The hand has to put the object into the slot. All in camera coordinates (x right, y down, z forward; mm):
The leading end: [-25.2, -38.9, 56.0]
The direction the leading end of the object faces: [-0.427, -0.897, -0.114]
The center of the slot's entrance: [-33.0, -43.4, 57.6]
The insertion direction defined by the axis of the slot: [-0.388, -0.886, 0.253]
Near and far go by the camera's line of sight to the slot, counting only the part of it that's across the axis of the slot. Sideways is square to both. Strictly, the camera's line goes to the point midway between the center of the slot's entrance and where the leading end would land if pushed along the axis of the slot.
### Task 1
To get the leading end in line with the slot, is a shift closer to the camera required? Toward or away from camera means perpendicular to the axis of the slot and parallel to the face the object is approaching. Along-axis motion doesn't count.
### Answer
no
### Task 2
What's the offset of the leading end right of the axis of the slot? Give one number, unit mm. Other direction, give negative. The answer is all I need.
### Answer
5
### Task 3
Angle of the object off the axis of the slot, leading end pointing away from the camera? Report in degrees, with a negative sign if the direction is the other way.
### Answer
-20.2
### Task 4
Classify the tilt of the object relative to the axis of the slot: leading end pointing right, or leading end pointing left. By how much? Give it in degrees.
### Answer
6.6 degrees left
